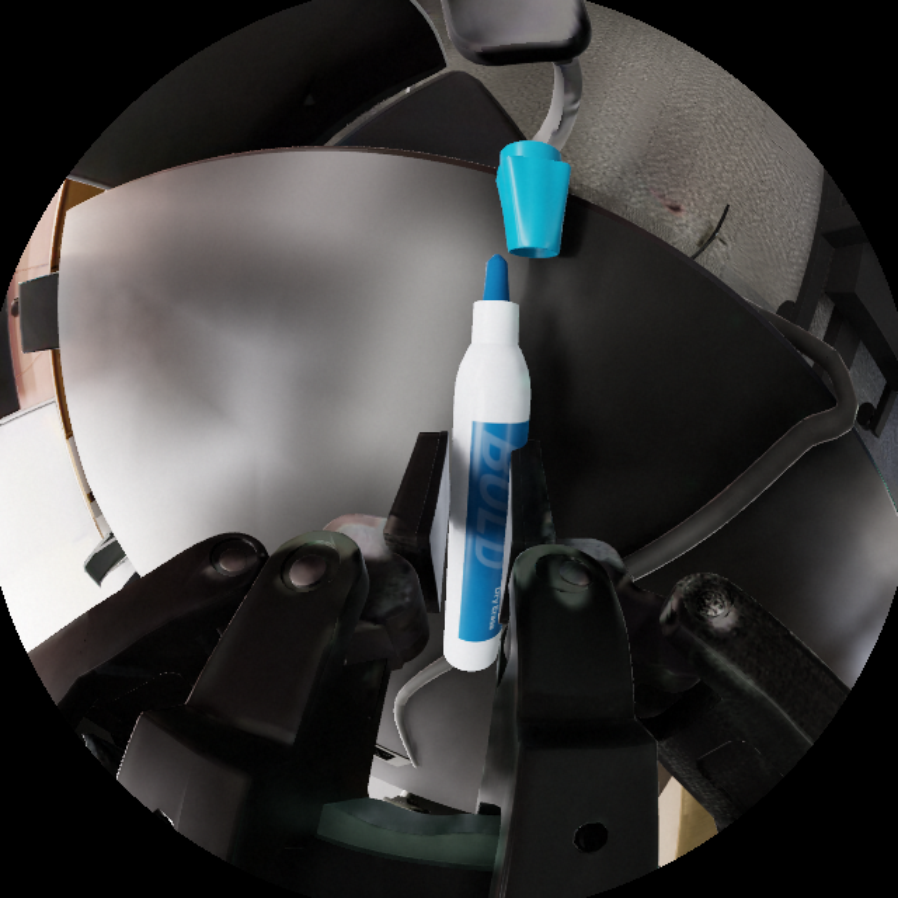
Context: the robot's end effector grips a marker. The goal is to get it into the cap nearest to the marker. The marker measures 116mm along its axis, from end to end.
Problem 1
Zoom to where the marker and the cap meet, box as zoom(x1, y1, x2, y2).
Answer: zoom(390, 190, 590, 390)
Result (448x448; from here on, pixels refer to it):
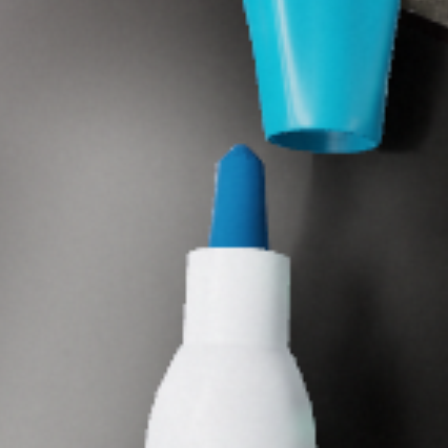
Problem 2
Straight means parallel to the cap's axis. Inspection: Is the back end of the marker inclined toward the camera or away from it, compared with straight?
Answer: The back end is inclined 7° toward the camera.
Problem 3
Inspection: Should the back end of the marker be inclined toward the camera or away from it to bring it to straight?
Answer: The back end should be inclined 7° away from the camera.
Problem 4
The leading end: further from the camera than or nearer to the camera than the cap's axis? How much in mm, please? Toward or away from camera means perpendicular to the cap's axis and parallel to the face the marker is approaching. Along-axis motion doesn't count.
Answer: nearer, 4.6 mm
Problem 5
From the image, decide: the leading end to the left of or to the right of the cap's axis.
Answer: left
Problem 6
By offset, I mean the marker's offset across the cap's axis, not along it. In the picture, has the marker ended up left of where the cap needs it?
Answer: Yes
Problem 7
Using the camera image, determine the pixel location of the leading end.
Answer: [241, 147]
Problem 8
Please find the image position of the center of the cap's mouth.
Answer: [323, 141]
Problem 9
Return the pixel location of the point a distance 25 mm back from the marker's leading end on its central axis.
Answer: [234, 383]
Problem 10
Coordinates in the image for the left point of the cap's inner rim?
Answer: [271, 139]
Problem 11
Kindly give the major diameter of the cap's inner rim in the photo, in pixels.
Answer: 102 px
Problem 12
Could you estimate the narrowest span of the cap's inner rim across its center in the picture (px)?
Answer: 21 px
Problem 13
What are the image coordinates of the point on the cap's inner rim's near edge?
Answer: [325, 130]
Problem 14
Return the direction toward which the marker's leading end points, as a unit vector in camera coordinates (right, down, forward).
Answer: [0.03, -0.96, -0.26]
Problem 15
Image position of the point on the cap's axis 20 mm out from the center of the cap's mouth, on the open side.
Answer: [319, 319]
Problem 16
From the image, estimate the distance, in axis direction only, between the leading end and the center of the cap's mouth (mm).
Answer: 2.0 mm
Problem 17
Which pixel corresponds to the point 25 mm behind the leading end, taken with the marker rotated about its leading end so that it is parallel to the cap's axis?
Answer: [237, 382]
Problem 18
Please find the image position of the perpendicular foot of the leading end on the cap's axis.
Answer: [322, 158]
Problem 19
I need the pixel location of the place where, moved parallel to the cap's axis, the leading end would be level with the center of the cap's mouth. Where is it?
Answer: [241, 129]
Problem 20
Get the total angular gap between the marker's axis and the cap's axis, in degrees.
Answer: 7°
